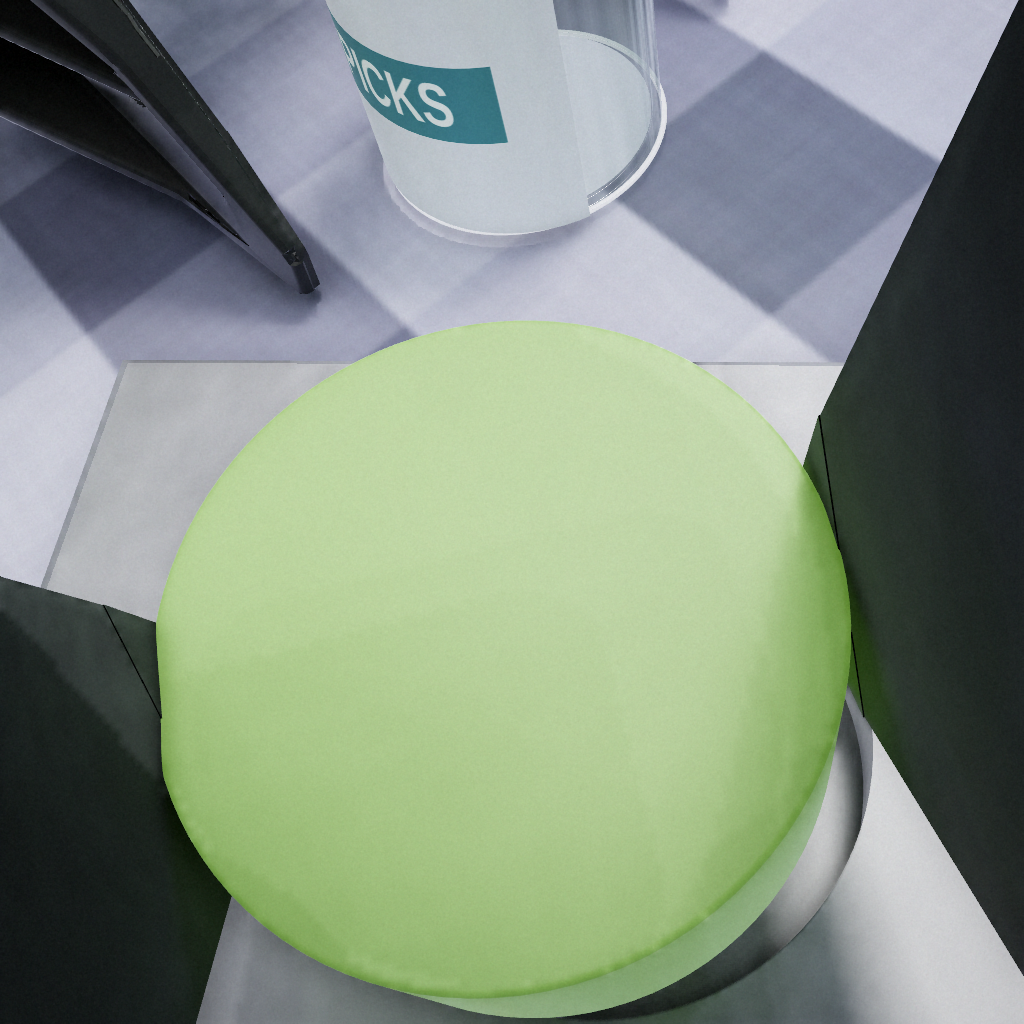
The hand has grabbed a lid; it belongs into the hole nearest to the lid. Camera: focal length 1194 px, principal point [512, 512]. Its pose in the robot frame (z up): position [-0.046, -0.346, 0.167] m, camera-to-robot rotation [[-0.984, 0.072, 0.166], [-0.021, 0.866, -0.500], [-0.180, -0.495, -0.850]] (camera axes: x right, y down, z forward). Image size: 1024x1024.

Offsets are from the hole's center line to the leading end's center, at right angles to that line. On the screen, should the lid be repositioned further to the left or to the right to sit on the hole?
It should be repositioned further to the right.
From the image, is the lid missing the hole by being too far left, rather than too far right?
Yes
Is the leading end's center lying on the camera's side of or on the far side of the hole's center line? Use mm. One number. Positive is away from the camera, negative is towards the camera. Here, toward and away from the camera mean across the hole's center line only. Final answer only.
-3
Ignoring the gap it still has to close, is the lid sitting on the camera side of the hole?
Yes
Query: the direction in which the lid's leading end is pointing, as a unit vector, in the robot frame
[-0.01, -0.07, -1.00]
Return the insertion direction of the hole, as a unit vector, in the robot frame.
[0.00, 0.00, -1.00]
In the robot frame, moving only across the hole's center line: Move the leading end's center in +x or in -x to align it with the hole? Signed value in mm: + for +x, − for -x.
-3
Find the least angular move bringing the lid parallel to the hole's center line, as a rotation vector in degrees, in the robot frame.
[4, 0, 0]
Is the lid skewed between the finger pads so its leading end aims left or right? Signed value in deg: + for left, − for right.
0
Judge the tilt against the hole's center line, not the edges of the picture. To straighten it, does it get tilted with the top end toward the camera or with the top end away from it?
Top away
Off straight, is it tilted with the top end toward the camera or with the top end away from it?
Top toward
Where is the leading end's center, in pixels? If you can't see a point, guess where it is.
[535, 704]
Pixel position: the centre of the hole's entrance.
[590, 727]
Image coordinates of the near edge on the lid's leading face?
[650, 994]
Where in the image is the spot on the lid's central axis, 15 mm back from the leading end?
[500, 645]
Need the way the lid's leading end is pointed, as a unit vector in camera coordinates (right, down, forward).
[0.19, 0.43, 0.88]
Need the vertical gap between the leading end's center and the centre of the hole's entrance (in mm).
17
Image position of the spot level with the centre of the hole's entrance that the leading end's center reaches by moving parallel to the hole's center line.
[563, 766]
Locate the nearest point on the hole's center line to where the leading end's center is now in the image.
[566, 661]
